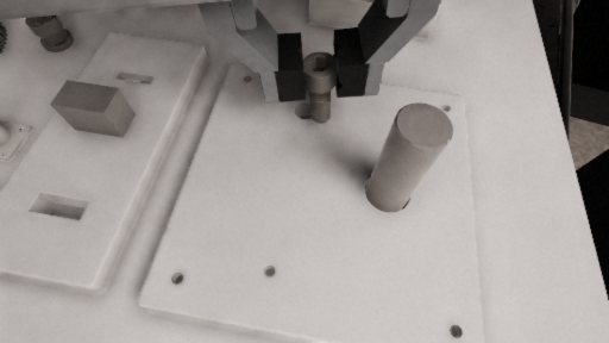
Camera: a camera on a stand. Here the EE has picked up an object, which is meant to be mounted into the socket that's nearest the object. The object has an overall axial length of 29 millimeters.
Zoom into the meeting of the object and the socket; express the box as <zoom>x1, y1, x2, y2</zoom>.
<zoom>270, 60, 390, 180</zoom>
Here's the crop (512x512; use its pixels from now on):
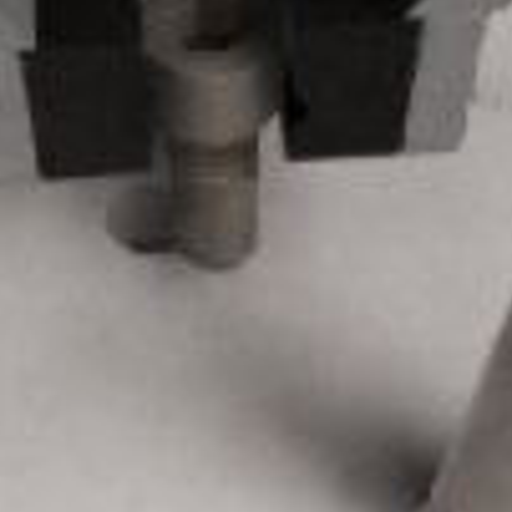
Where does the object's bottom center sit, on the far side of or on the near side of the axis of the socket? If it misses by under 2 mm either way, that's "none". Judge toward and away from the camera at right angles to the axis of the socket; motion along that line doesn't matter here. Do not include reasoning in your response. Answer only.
Near side
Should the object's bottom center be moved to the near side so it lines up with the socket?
No
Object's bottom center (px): (215, 240)
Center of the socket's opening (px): (148, 218)
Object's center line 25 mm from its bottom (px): (212, 50)
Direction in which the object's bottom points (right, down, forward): [0.05, 0.49, 0.87]
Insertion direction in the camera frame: [-0.02, 0.49, 0.87]
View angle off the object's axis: 38.7°
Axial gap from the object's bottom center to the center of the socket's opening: 3 mm
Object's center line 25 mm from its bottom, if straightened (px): (234, 51)
